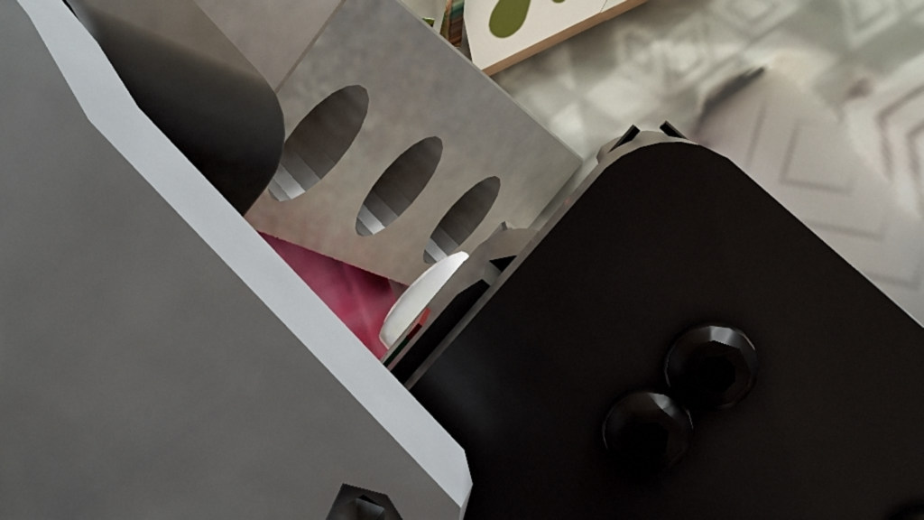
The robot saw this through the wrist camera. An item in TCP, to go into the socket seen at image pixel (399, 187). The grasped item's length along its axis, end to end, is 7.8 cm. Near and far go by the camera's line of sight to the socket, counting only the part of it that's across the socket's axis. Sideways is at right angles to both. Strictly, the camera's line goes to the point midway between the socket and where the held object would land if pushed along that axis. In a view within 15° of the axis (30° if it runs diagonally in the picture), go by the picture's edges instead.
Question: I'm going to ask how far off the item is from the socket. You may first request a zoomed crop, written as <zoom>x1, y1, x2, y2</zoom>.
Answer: <zoom>290, 70, 590, 370</zoom>
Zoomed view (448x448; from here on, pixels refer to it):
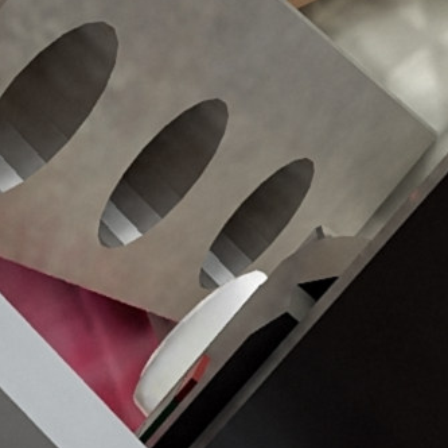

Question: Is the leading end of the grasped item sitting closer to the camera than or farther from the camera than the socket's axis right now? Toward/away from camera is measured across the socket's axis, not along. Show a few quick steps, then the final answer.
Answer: Leading end at [192, 331], socket at [163, 174]
Gap along the axis ≈ 18.5 mm
Pushed straight in, it lands at [118, 250]
Its miss has a component of 23.7 px farther from the camera
Scale that way ≈ 4.28 px/mm
Offset = 23.7 / 4.28 = 5.5 mm
Answer: farther

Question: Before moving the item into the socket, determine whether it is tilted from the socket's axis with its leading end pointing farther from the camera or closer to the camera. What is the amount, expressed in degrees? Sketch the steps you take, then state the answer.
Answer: If it were straight, the item would be seen about 58° from end-on
It's seen about 68° from end-on
Its back end leans 68 - 58 = 10° farther from the camera, so its leading end points closer to the camera
Answer: 10 degrees closer
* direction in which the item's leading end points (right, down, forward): [-0.63, -0.68, 0.37]
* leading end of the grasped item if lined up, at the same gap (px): [241, 253]
